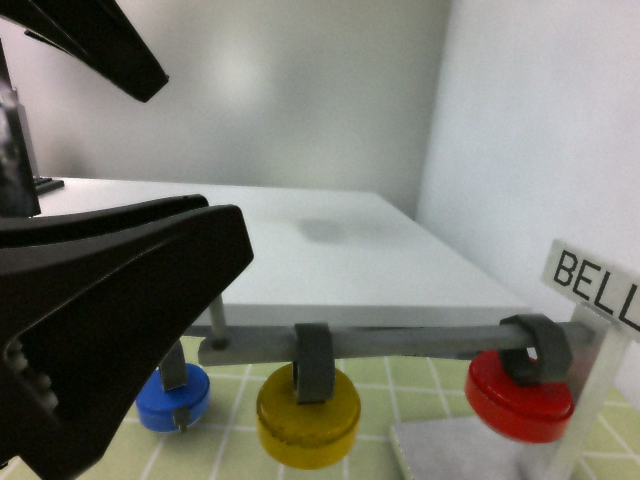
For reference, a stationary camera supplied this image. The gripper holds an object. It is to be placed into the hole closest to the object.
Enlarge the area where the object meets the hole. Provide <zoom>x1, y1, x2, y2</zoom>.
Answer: <zoom>170, 270, 270, 370</zoom>
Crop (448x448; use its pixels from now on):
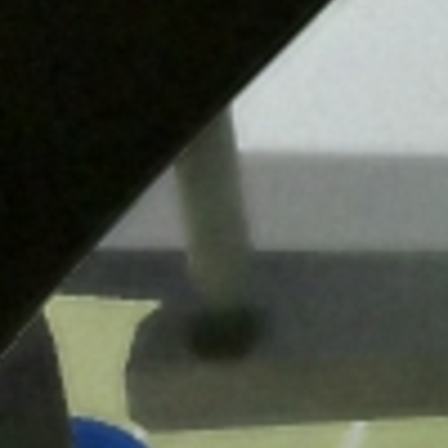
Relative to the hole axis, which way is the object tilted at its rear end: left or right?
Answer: Left
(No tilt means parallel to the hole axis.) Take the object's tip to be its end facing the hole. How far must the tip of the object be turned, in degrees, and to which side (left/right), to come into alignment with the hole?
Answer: 5 degrees, left
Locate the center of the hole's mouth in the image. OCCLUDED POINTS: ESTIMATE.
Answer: [224, 332]
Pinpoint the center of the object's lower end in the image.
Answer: [230, 310]
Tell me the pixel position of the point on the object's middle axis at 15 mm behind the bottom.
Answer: [206, 162]
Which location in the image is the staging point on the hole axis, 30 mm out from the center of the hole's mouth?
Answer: [208, 24]
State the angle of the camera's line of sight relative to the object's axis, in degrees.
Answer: 55°
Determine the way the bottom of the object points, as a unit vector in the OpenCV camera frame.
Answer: [0.03, 0.93, 0.36]
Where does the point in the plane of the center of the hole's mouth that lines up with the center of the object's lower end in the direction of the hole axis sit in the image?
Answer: [231, 329]
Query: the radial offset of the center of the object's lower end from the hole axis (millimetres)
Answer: 0.7 mm
